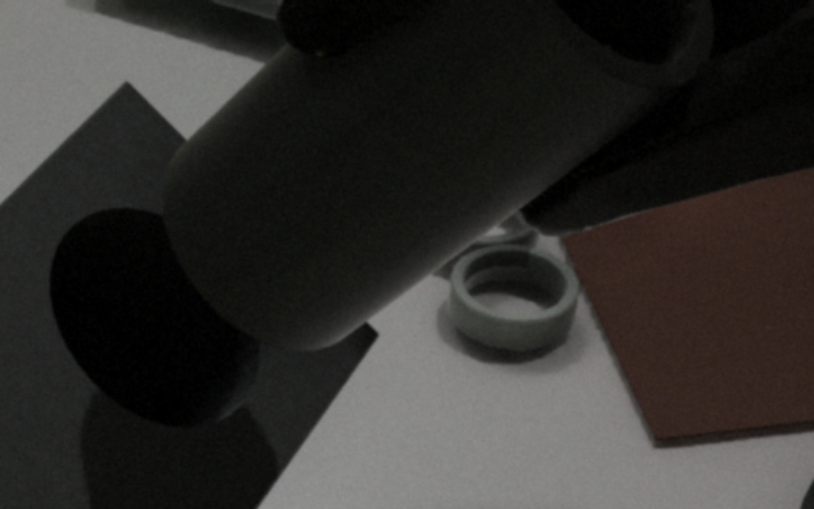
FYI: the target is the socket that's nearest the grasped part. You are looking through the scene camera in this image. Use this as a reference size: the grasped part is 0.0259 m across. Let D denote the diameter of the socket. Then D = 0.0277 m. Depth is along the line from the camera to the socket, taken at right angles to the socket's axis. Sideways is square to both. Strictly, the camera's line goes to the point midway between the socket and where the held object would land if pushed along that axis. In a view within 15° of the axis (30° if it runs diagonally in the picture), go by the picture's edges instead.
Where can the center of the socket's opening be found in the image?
(158, 315)

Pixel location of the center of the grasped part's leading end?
(266, 239)

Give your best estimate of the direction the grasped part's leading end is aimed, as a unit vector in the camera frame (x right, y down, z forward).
[-0.55, 0.37, 0.75]

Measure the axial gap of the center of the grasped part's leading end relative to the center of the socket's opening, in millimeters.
22

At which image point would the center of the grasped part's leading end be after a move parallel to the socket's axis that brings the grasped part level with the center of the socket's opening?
(157, 334)

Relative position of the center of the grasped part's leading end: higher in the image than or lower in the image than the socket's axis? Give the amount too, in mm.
2 mm lower

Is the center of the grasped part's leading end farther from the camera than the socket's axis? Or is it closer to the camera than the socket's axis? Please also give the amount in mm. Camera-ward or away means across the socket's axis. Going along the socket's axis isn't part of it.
2 mm closer

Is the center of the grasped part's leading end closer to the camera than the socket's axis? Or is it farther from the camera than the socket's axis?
closer

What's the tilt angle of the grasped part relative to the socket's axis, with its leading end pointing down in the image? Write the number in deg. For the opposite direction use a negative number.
-0.6
